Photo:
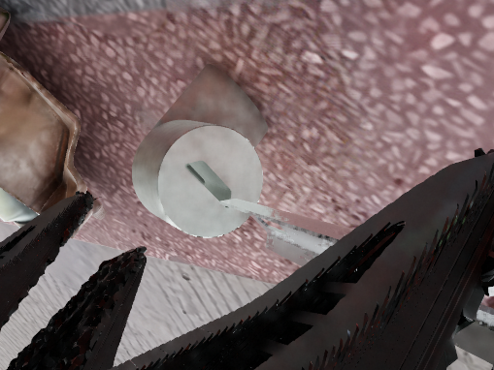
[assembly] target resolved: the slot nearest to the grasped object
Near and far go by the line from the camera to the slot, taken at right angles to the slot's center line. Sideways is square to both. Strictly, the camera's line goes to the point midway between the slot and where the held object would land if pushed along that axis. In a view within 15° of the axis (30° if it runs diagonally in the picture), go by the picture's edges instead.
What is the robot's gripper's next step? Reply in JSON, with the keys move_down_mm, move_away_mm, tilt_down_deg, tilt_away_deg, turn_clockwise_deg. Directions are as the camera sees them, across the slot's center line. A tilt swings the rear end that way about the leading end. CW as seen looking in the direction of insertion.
{"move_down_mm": -7.4, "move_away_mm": -6.5, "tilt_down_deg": 1, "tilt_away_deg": 13, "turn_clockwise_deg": 0}

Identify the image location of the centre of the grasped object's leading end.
[248, 219]

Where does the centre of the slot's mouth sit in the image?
[211, 181]

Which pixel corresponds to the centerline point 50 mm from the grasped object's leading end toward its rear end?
[283, 233]

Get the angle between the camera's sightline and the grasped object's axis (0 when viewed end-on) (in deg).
11°

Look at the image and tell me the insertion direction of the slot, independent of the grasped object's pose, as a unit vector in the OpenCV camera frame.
[-0.37, 0.04, 0.93]

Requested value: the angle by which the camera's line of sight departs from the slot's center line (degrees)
21°

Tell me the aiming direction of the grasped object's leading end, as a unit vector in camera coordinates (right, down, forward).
[-0.17, 0.14, 0.97]

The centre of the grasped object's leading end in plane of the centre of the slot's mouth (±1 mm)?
No

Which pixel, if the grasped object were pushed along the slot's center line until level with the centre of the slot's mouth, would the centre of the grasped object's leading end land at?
[219, 207]
